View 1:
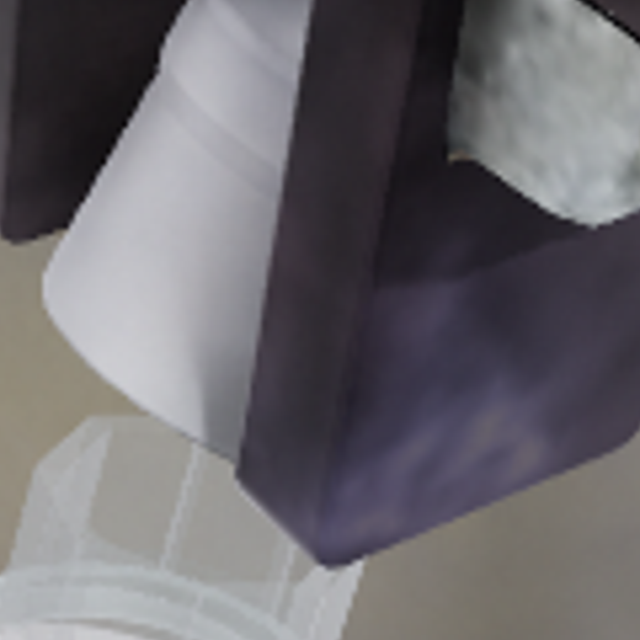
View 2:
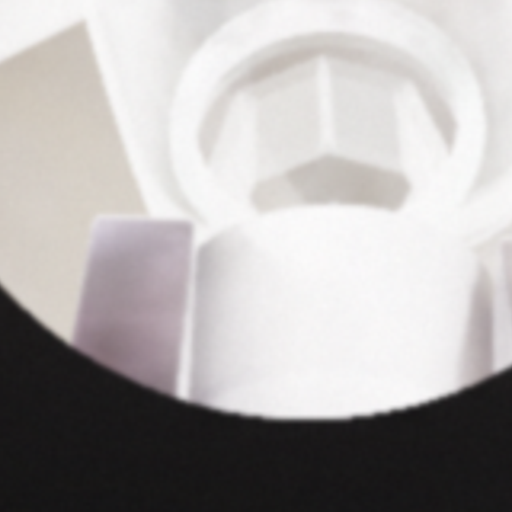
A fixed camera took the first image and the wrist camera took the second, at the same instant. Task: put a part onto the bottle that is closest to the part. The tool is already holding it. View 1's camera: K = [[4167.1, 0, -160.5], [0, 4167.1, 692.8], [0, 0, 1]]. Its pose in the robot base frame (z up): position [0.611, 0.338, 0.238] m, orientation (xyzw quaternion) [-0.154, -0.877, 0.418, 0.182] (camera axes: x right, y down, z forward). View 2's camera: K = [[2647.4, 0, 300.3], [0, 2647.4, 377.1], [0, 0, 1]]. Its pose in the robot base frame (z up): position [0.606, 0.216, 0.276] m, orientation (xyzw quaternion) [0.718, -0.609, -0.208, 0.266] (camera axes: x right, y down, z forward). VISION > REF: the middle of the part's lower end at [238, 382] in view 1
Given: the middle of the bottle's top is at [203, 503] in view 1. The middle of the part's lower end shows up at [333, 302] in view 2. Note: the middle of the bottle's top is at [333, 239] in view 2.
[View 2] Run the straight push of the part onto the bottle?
Not yet. Swing the part's back end 3 deg right and 16 deg towards the camera, pivoting on its leading end. Then guide it straight on.

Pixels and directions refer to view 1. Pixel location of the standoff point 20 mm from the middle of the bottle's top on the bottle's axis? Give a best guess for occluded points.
[299, 179]

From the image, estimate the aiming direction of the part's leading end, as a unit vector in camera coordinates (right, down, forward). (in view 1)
[-0.42, 0.80, 0.43]

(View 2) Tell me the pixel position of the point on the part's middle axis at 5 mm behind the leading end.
[333, 360]

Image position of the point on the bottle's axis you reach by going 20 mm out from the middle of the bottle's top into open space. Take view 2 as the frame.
[343, 416]

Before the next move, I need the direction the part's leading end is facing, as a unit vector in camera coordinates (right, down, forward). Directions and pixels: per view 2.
[0.01, -0.82, 0.57]

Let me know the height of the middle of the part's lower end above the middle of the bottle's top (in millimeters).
8 mm

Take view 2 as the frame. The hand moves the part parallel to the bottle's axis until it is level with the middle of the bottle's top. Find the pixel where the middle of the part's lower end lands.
[330, 236]

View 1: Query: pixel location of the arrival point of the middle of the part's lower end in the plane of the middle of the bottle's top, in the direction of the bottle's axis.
[201, 507]
